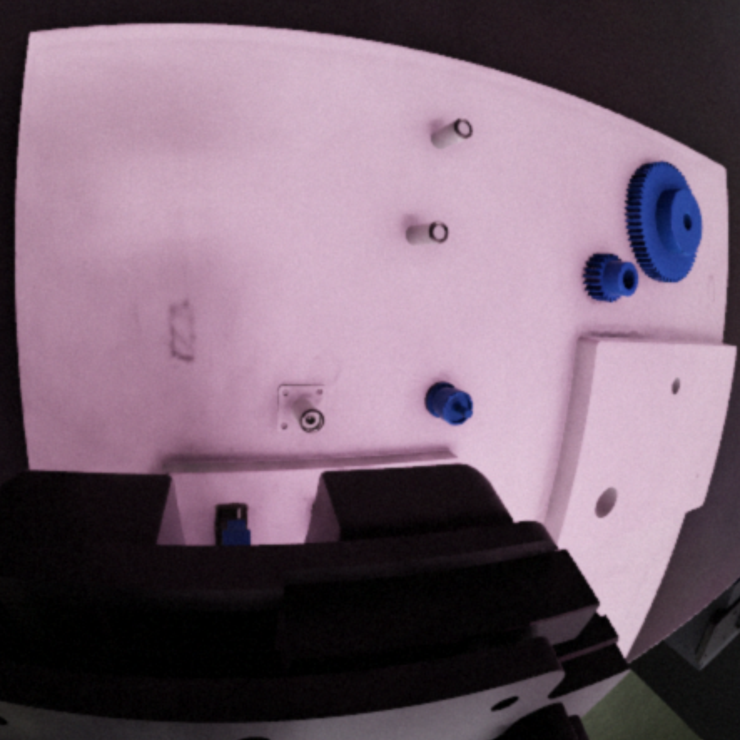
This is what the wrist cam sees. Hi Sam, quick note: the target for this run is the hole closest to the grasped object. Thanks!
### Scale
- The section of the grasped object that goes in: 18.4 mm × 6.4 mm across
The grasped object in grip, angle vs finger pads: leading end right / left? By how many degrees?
Can't tell exactly from this view: somewhere between 7° left and 36° right. I'd look again from closer, or from another side.
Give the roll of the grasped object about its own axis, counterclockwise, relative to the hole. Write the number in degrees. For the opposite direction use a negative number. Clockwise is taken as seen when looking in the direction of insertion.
3
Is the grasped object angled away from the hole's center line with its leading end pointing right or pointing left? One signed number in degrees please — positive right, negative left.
5
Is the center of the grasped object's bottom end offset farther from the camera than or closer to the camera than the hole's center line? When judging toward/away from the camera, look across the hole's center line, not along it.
farther
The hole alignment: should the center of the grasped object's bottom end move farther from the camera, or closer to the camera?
closer
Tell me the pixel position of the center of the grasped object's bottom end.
(237, 540)
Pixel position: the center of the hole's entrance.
(230, 531)
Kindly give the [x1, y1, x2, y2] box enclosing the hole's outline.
[220, 508, 241, 553]
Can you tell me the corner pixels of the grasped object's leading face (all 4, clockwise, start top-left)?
(227, 518), (245, 518), (246, 560), (229, 560)
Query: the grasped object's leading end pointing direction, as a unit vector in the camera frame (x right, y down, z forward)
[-0.03, -0.19, 0.98]
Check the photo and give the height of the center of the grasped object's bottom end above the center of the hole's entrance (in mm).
2 mm
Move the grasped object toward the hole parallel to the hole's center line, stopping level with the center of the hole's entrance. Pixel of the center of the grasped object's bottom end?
(236, 536)
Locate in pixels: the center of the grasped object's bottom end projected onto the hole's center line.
(231, 534)
